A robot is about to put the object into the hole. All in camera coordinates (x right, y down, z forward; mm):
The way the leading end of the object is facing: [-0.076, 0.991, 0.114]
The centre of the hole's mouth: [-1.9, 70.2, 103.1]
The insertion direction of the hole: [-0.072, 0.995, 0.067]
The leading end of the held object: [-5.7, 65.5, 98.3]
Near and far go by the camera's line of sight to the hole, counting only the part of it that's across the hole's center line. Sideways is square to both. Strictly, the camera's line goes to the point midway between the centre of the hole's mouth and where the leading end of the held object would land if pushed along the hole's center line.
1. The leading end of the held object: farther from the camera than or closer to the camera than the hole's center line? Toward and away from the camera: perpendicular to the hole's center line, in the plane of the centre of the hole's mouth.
closer

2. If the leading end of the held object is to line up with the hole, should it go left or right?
right

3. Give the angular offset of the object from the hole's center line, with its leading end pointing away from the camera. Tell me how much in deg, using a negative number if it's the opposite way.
3

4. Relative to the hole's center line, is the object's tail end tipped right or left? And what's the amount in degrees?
0°
